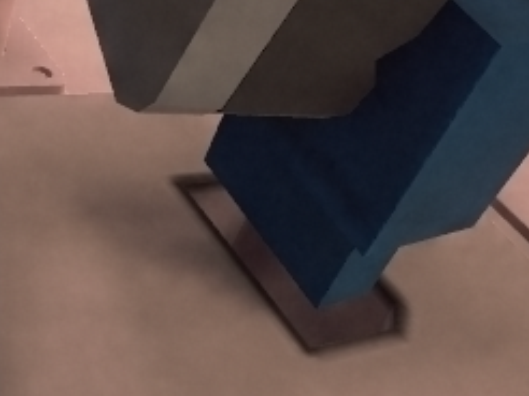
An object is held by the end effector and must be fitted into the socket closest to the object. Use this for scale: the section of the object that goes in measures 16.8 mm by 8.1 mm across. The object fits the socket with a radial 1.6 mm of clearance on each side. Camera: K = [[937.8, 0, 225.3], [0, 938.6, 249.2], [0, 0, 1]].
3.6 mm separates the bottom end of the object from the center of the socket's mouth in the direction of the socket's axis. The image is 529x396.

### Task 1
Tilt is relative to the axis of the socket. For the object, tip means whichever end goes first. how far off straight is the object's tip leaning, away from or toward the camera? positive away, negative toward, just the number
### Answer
+5°
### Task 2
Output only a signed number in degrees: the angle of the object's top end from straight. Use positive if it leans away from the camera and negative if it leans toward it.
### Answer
-5
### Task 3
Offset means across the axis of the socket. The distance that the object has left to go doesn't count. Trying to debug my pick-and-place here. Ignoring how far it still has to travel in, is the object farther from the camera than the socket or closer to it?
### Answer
Closer
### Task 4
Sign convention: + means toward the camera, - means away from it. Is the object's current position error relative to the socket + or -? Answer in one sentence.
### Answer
The error is +.
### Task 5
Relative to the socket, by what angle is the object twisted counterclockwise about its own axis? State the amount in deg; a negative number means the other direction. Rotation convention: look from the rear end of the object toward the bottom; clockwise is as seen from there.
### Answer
3
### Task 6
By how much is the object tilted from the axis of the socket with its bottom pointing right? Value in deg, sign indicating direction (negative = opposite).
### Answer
-3
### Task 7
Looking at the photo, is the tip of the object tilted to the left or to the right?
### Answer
To the left.
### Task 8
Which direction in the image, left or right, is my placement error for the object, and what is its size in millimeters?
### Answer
Left, 1.3 mm
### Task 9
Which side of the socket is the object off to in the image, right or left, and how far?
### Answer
Left, 1.3 mm
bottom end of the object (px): (292,222)
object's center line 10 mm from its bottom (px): (345,130)
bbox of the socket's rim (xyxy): [187, 178, 393, 343]
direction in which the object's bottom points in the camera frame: [-0.35, 0.67, 0.66]
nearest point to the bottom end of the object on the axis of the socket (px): (312,218)
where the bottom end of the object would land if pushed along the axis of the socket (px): (277,255)
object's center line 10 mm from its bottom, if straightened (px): (340,122)
